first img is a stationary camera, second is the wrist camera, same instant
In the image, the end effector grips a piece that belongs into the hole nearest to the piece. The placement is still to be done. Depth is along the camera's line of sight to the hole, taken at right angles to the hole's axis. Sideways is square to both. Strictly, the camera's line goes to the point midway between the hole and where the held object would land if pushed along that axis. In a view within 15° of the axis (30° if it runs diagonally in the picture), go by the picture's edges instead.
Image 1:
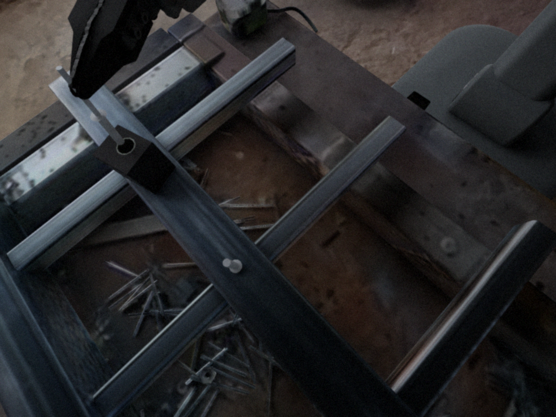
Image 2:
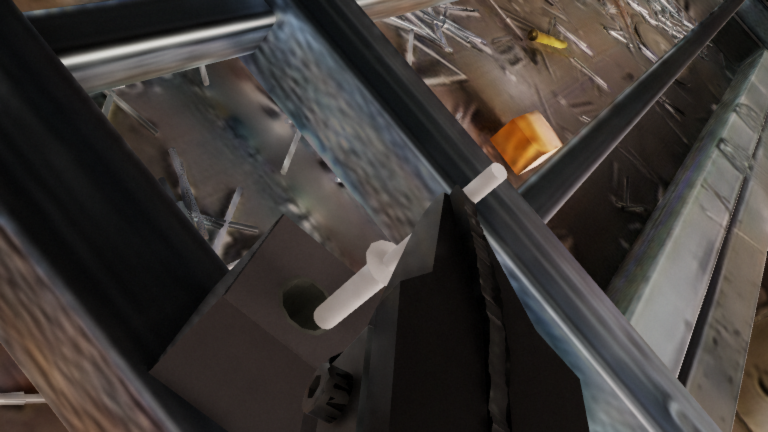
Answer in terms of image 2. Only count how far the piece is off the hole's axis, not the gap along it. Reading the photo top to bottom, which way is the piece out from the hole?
Toward the bottom
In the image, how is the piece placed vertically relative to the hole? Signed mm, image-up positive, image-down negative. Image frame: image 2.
-4 mm
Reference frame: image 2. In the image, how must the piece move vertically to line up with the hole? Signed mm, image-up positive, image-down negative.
+4 mm
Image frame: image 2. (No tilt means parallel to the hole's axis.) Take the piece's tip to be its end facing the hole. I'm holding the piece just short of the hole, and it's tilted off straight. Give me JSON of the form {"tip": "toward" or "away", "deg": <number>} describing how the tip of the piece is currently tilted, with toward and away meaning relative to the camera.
{"tip": "away", "deg": 8}
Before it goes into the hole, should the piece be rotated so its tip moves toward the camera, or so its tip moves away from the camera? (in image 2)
It should be rotated so its tip moves toward the camera.
